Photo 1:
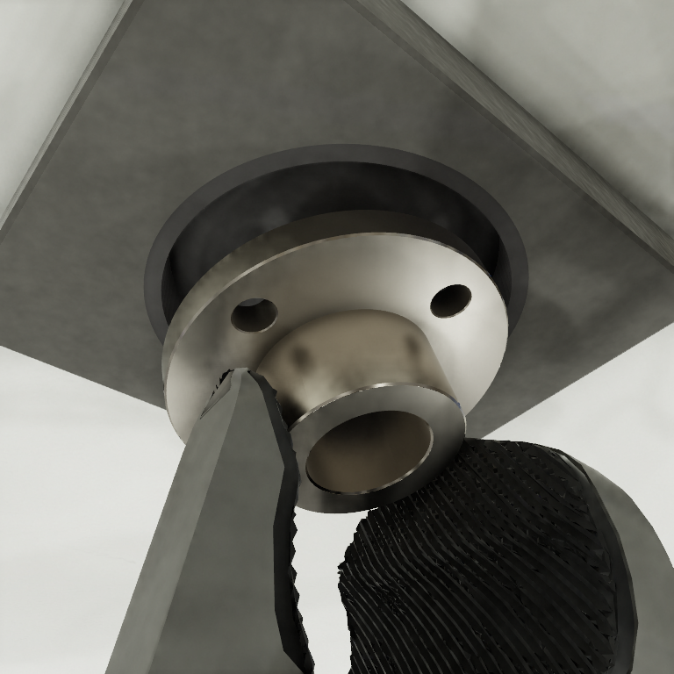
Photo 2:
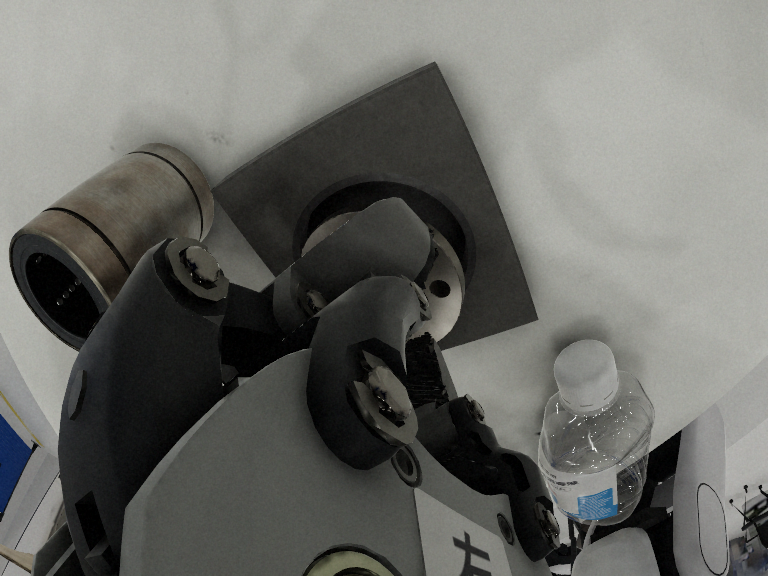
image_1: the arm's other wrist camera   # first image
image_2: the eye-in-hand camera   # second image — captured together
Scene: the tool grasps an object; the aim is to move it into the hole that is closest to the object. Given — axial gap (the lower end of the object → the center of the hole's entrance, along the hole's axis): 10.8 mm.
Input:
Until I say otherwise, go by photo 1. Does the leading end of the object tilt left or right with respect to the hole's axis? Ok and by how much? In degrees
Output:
12° left
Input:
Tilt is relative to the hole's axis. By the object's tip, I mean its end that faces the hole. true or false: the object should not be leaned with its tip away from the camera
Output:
true
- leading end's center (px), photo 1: (334, 353)
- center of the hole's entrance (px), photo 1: (337, 309)
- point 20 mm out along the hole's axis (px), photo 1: (342, 398)
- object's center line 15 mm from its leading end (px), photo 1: (358, 420)
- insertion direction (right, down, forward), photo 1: [-0.04, -0.74, 0.67]
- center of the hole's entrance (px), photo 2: (382, 260)
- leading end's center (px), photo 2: (382, 280)
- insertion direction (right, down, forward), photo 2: [0.08, -0.61, 0.79]
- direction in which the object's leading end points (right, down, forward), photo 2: [0.29, -0.58, 0.76]
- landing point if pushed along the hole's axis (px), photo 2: (384, 262)
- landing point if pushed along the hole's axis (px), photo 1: (332, 307)
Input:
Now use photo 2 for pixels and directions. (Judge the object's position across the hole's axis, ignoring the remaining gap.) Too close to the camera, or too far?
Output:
Too far.
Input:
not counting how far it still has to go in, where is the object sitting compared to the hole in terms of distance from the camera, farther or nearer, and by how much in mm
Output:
farther, 1 mm
